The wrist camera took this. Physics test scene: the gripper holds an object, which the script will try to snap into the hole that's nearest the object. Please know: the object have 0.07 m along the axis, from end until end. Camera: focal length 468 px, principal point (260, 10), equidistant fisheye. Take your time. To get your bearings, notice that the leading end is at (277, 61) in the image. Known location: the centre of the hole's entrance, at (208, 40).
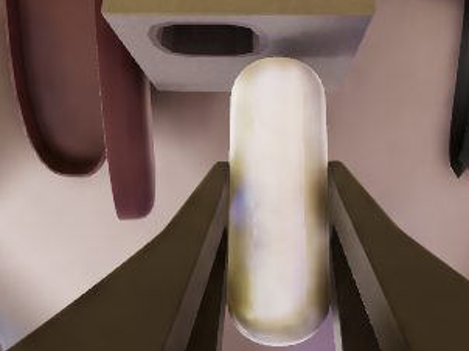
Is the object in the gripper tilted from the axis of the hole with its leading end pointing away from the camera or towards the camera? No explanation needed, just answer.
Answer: away
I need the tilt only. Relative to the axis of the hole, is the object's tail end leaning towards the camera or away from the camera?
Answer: towards
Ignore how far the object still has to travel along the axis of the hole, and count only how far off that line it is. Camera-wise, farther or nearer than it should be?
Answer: Farther
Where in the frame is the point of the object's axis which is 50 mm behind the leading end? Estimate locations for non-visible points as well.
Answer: (278, 261)
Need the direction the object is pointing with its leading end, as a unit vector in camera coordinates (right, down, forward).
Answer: [0.00, -0.88, 0.47]
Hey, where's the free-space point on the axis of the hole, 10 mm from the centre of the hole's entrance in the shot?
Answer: (206, 79)
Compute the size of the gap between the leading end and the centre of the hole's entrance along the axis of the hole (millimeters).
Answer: 2.9 mm
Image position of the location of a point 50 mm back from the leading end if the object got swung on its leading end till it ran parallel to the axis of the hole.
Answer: (277, 260)
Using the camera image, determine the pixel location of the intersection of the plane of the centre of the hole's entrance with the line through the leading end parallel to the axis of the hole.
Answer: (277, 50)
